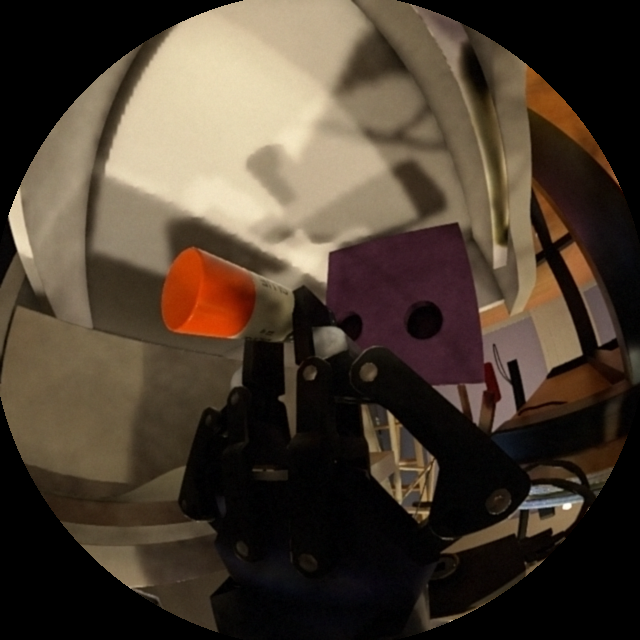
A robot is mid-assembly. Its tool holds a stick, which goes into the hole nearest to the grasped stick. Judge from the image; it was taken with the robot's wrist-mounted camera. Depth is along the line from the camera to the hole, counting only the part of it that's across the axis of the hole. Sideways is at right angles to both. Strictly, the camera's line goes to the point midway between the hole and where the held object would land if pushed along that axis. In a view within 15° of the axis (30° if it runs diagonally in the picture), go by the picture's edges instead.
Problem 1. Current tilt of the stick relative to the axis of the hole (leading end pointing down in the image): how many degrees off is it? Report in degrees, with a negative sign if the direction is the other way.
-5
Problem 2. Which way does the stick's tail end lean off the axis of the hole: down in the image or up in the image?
Down
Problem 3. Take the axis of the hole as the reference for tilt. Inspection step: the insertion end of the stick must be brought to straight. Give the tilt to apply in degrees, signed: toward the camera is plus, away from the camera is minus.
11°
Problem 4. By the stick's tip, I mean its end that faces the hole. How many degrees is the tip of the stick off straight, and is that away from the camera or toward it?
11°, away from the camera
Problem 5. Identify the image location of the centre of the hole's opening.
[346, 327]
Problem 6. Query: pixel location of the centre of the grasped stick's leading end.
[318, 324]
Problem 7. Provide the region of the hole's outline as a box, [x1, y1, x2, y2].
[330, 310, 362, 345]
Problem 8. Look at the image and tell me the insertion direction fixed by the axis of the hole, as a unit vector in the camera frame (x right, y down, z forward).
[0.55, 0.27, 0.79]
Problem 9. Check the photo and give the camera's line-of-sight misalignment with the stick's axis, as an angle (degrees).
28°
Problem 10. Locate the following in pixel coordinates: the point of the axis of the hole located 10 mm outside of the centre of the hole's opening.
[339, 324]
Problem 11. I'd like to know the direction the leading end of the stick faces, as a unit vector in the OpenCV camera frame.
[0.44, 0.13, 0.89]
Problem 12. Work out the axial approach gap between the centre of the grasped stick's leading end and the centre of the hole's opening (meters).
0.036 m
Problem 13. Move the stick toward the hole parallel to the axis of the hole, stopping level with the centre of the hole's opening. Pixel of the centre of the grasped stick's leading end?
[344, 336]
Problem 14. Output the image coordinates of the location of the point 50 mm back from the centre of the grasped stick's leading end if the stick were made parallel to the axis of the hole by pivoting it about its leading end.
[258, 297]
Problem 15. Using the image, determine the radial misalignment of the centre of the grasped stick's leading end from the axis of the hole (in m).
0.007 m
